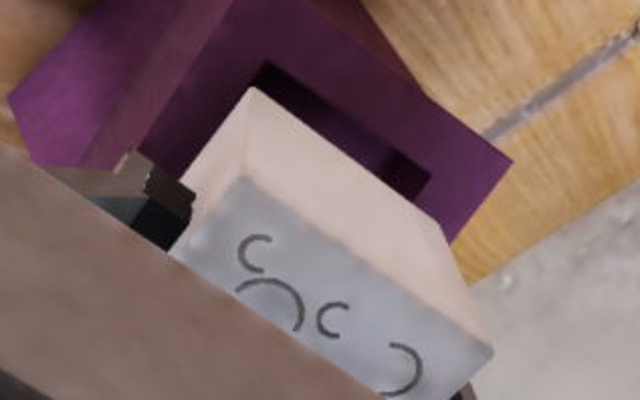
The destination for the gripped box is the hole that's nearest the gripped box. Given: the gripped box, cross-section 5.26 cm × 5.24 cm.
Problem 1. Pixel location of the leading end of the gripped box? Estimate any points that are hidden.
(275, 243)
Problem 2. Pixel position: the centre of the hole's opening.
(287, 213)
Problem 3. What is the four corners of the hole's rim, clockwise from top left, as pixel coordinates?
(265, 57), (433, 174), (306, 343), (132, 255)
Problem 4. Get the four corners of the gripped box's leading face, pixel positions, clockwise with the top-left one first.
(252, 83), (440, 223), (295, 378), (116, 262)
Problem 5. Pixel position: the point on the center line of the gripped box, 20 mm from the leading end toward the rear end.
(275, 284)
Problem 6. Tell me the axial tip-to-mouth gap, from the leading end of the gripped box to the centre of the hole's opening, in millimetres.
16.5
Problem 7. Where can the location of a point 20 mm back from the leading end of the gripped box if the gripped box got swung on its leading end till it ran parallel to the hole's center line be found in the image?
(304, 283)
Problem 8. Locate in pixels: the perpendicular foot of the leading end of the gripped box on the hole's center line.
(309, 241)
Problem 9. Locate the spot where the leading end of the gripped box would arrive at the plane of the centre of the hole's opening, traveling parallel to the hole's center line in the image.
(255, 215)
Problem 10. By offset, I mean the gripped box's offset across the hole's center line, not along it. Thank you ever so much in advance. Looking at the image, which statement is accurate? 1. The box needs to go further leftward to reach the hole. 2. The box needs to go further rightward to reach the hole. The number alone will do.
2
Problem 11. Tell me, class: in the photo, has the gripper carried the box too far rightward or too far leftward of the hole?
It has carried it too far leftward.
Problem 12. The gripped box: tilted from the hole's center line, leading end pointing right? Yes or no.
Yes
